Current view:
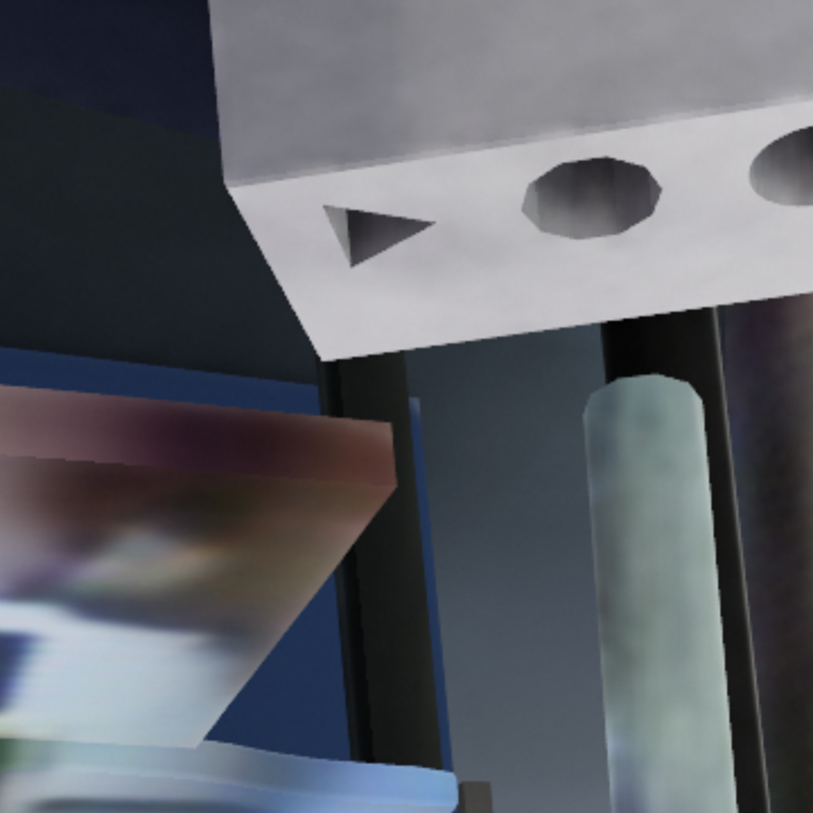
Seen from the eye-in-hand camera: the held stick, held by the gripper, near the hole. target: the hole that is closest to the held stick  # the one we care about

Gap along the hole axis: 21.4 mm
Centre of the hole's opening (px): [591, 199]
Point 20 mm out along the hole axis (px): [609, 379]
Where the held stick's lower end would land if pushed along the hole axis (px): [623, 220]
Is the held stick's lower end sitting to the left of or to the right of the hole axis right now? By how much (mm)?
3.2 mm right
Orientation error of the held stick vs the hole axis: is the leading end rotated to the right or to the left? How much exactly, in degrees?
1.4° right
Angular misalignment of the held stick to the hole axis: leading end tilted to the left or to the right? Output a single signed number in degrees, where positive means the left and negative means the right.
-1.4
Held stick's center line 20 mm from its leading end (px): [656, 579]
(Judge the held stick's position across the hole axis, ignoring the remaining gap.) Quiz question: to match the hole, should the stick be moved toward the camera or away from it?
Toward it
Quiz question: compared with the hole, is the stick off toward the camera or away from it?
Away from it
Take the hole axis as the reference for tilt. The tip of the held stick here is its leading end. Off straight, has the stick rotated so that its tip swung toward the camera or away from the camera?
Away from the camera
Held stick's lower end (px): [642, 408]
